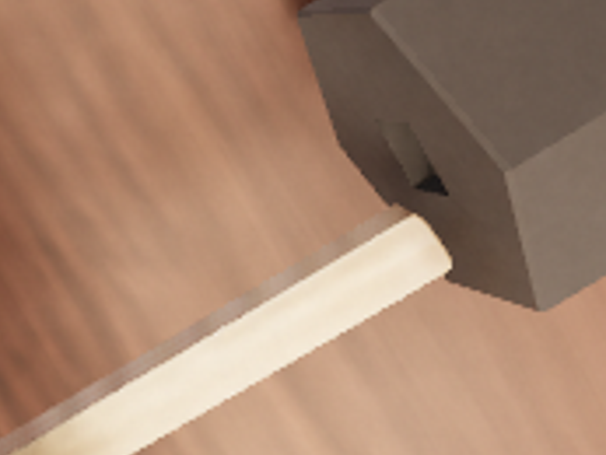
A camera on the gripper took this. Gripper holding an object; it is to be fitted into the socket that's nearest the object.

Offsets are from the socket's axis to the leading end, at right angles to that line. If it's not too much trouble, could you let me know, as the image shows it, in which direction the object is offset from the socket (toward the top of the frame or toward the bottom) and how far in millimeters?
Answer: Toward the bottom of the frame, 6.6 mm
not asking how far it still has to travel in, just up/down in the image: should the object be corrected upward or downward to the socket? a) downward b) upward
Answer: b
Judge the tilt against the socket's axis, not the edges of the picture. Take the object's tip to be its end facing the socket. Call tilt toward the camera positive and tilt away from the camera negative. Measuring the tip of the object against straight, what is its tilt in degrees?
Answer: +6°
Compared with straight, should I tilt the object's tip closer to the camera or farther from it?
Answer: Farther from the camera.
